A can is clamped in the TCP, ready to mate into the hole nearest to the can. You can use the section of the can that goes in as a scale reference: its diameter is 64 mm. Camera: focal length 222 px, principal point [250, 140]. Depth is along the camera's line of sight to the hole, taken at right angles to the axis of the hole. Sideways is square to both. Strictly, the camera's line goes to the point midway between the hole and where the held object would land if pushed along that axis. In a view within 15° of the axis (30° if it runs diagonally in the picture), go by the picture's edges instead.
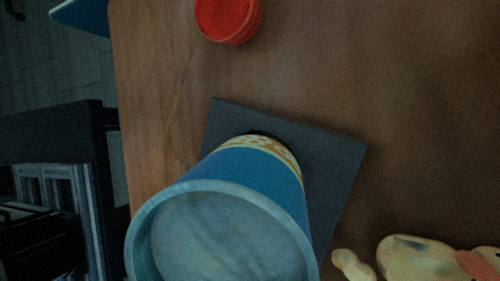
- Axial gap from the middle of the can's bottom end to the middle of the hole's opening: 9.8 mm
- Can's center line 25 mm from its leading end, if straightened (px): [234, 193]
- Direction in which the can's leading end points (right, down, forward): [0.17, -0.21, 0.96]
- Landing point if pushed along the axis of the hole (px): [258, 178]

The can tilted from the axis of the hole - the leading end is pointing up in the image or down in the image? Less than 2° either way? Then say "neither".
Up

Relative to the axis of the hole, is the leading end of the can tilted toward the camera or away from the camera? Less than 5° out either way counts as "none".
Away

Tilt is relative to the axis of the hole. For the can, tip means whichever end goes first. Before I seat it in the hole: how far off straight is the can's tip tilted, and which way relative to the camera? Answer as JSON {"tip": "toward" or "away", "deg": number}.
{"tip": "away", "deg": 9}
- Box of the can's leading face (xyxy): [206, 134, 302, 225]
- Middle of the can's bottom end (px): [252, 182]
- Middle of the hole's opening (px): [255, 175]
